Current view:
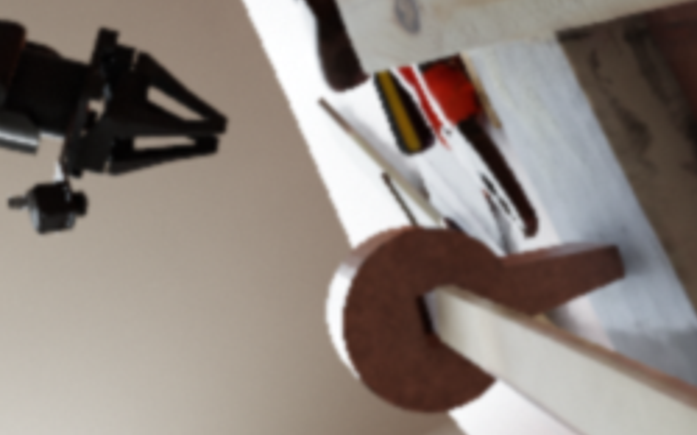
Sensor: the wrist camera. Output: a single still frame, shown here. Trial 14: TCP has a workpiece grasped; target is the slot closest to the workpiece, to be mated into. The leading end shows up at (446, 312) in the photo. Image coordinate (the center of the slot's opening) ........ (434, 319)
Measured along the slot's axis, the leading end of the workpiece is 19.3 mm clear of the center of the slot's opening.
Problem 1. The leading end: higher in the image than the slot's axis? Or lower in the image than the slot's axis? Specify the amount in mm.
4.3 mm higher

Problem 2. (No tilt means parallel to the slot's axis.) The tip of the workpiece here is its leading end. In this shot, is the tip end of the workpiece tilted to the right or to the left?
It's tilted to the right.

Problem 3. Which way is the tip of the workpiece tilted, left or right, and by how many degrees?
Right, 2 degrees

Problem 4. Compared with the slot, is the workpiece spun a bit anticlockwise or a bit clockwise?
clockwise

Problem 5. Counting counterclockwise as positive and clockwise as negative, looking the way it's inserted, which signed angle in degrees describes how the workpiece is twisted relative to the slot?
-10°

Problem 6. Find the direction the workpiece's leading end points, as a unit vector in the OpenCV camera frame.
[-0.22, 0.06, 0.97]

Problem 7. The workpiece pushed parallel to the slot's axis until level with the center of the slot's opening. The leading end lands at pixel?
(433, 306)
